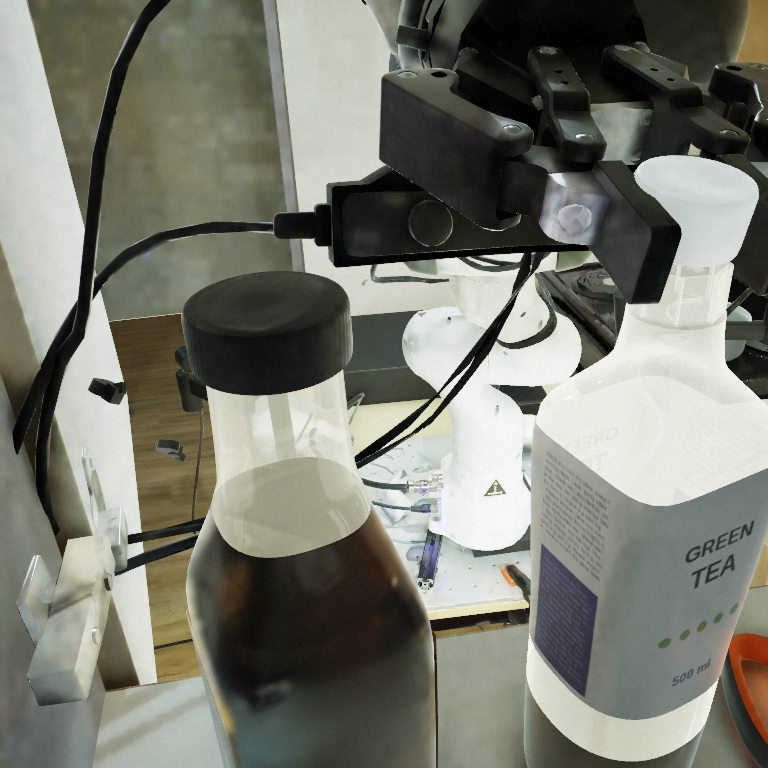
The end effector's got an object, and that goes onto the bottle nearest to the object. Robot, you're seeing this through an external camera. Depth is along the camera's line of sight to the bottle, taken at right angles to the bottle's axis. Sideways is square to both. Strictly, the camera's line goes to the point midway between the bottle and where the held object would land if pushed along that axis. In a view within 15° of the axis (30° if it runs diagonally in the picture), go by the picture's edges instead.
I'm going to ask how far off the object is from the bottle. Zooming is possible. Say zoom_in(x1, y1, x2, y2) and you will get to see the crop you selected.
zoom_in(588, 160, 768, 340)
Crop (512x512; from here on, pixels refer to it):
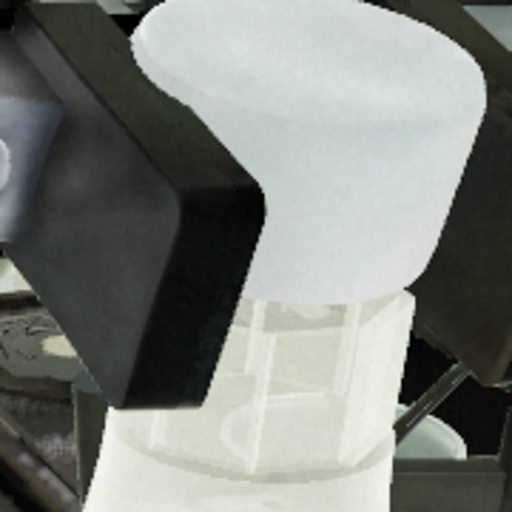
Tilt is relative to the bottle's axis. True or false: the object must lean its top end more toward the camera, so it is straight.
False
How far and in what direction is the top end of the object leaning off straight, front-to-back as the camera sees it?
7° toward the camera
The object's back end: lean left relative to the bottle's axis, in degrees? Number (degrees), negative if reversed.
-8
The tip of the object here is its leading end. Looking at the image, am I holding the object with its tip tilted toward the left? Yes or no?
Yes
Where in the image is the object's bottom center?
(258, 221)
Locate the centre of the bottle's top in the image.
(269, 288)
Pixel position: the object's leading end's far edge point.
(271, 153)
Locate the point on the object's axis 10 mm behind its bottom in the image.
(288, 122)
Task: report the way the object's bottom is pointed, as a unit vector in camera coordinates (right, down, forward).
[-0.03, 0.78, 0.63]
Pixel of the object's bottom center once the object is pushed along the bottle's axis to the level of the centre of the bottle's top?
(250, 278)
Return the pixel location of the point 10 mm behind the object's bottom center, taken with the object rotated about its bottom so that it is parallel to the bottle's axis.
(273, 115)
